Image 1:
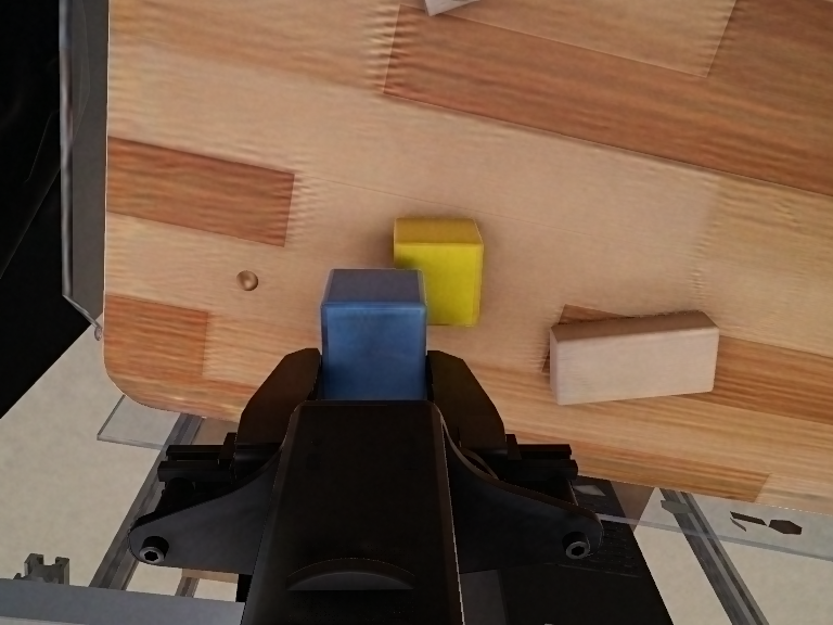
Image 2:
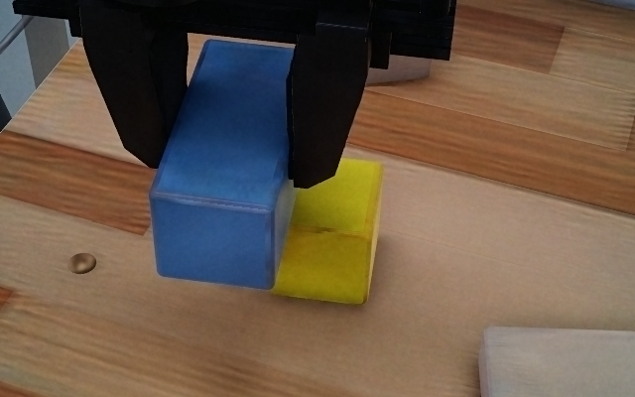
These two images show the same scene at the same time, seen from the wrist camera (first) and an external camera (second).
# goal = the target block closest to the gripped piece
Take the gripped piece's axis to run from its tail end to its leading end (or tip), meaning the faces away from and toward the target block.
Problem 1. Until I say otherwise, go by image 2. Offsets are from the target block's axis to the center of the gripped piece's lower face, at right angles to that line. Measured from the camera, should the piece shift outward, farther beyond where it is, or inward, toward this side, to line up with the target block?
Outward
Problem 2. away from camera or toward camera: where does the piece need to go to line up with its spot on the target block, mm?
away from camera, 15.0 mm
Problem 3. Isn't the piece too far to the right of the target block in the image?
No
